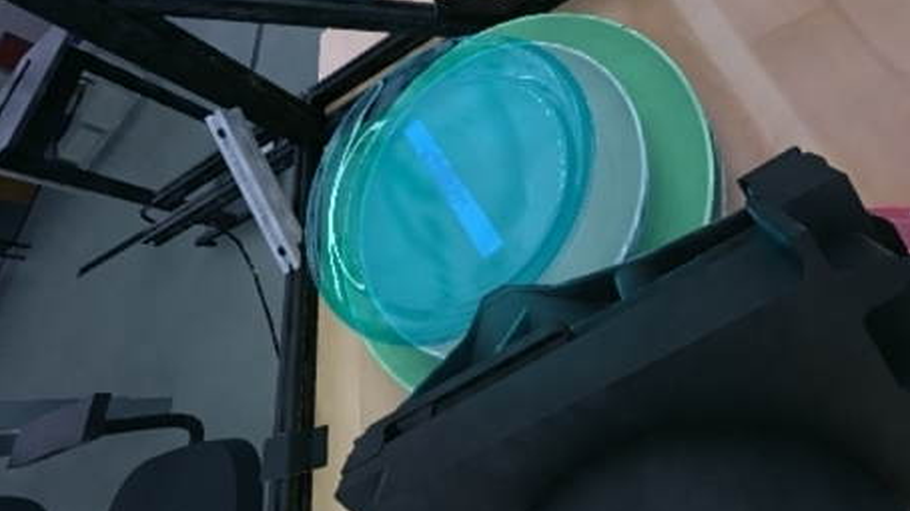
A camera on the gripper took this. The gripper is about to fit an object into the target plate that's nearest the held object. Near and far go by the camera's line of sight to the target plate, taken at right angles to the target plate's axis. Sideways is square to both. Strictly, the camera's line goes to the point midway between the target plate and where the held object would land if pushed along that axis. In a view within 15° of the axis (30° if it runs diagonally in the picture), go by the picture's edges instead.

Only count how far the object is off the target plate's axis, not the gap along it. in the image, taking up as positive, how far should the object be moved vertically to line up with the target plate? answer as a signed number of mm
+7 mm
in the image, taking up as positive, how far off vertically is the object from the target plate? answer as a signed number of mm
-7 mm
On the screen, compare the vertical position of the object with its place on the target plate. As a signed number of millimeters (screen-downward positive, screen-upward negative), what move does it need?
-7 mm
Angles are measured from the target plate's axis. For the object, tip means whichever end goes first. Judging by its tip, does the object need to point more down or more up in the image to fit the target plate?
up
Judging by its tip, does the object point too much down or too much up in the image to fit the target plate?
down
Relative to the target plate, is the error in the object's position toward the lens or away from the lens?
Toward the lens
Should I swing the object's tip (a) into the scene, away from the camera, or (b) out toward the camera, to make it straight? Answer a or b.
b
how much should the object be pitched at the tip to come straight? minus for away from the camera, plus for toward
+3°
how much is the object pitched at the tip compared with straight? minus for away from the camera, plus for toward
-3°
